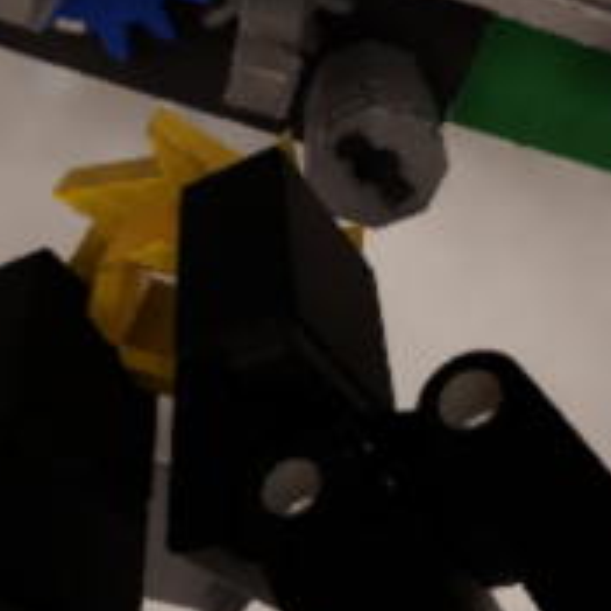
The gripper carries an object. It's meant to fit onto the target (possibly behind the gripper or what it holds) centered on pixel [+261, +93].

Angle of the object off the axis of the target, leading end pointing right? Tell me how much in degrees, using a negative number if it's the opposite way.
5
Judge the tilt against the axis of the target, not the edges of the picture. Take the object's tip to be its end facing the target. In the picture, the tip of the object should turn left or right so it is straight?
left
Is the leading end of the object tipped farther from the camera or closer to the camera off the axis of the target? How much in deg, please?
Farther, 7 deg
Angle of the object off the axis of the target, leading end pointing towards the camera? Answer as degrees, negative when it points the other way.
-7
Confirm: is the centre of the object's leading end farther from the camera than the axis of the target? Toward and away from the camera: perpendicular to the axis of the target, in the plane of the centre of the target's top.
Yes
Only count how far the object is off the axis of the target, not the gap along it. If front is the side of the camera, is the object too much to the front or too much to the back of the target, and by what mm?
Too much to the back, 5.1 mm.
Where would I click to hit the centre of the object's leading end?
[207, 249]
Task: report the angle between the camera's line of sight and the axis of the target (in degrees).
28 deg
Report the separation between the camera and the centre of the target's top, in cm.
10.5 cm
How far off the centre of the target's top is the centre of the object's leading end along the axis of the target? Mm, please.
25.0 mm
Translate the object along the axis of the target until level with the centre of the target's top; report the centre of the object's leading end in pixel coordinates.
[230, 125]
